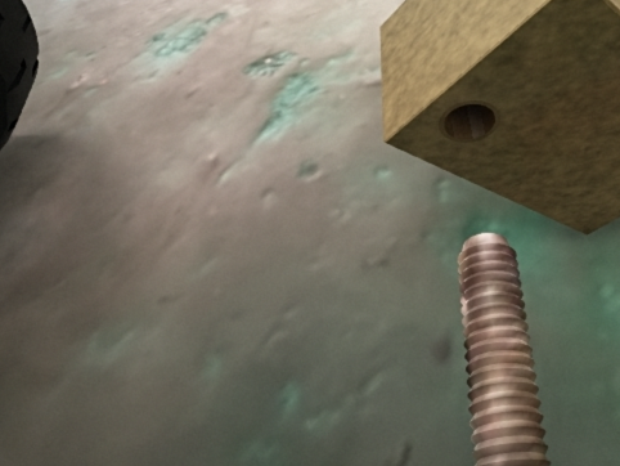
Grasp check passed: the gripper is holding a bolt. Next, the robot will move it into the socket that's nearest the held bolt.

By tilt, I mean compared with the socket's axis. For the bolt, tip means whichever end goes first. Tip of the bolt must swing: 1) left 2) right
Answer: 1
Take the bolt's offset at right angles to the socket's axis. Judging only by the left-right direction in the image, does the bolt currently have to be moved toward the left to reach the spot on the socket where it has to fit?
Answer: No
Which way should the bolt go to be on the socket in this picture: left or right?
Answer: right
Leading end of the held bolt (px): x=485, y=244
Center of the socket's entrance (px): x=469, y=122
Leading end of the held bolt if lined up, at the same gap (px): x=491, y=234
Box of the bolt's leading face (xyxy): [461, 231, 509, 256]
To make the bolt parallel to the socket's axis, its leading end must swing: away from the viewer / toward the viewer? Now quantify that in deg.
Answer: Toward, 1°
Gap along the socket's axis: 30 mm
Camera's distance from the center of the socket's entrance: 11.8 cm
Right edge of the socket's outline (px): x=495, y=117
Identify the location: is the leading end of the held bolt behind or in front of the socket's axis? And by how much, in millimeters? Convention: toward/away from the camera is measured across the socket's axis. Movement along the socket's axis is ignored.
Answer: Behind, 4 mm
